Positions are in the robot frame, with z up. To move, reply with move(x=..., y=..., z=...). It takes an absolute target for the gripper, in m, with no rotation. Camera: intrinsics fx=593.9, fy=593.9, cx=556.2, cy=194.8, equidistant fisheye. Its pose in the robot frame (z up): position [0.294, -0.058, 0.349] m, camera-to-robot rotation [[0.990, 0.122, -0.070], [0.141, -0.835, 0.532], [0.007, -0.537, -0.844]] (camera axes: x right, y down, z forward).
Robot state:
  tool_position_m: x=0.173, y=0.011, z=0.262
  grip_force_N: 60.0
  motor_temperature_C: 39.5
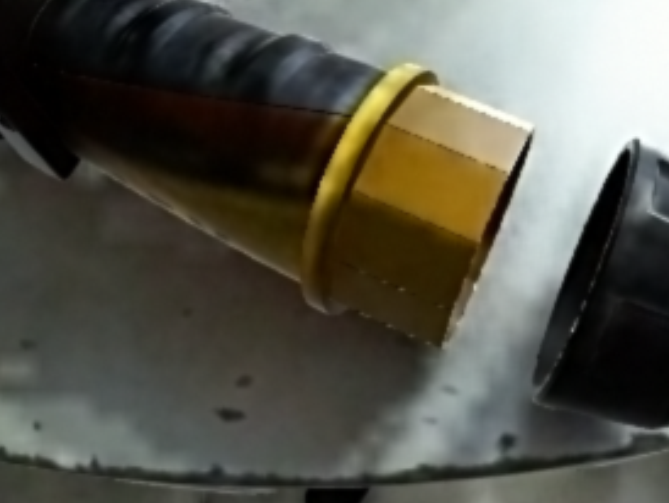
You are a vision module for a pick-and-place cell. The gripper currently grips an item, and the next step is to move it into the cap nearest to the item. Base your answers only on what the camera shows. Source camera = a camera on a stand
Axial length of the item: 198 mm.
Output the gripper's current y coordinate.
0.011
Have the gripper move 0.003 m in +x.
move(x=0.176, y=0.011, z=0.262)
